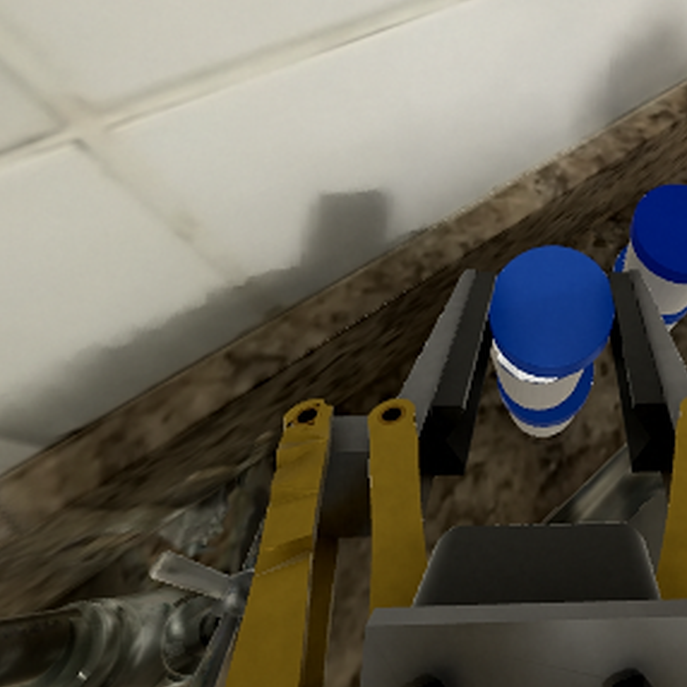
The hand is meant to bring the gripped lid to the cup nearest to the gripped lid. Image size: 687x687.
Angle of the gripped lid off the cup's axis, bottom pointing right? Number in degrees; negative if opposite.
2
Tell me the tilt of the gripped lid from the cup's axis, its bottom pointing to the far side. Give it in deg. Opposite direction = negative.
-3
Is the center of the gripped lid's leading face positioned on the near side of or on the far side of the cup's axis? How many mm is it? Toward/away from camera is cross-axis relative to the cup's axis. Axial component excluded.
far side, 0.6 mm
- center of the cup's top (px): (542, 323)
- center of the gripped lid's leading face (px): (551, 313)
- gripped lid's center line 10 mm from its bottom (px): (552, 301)
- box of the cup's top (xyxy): [490, 275, 592, 378]
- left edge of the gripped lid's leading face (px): (490, 310)
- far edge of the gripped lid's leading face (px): (555, 257)
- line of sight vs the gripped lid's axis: 23°
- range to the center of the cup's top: 20.9 cm
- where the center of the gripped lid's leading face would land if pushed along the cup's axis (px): (551, 322)
